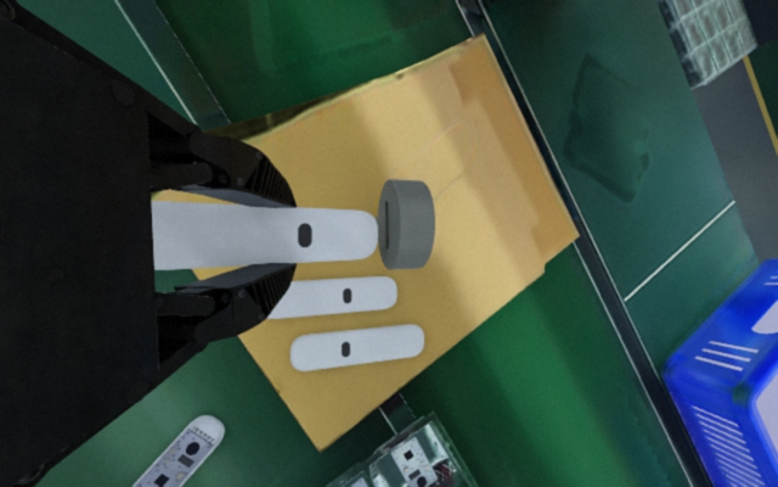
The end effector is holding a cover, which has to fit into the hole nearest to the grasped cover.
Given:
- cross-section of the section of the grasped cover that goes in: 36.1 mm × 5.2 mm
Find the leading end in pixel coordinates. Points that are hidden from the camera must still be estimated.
(377, 234)
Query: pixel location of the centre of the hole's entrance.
(387, 224)
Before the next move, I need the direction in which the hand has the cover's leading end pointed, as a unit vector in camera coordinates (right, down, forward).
[0.86, -0.02, 0.51]
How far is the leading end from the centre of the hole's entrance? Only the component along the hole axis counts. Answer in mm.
8.8 mm
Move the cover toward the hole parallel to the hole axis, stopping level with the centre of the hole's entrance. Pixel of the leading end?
(388, 234)
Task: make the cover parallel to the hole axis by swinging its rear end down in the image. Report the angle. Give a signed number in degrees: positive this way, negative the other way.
0.3
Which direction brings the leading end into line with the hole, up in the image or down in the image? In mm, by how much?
8.2 mm up
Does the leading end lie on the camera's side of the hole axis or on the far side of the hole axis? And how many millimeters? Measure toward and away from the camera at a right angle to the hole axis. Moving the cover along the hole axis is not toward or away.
Unclear from this view: somewhere between 13.0 mm to the camera's side and 4.0 mm to the far side. I'd look again from closer, or from another side.
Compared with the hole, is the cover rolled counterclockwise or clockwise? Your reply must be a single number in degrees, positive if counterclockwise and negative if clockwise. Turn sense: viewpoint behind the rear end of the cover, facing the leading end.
-5.5
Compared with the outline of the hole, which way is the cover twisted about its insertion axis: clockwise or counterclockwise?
It's twisted clockwise.
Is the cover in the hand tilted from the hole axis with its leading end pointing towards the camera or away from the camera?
Away
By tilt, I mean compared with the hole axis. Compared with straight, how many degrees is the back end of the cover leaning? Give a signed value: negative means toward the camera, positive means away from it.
-15.3°
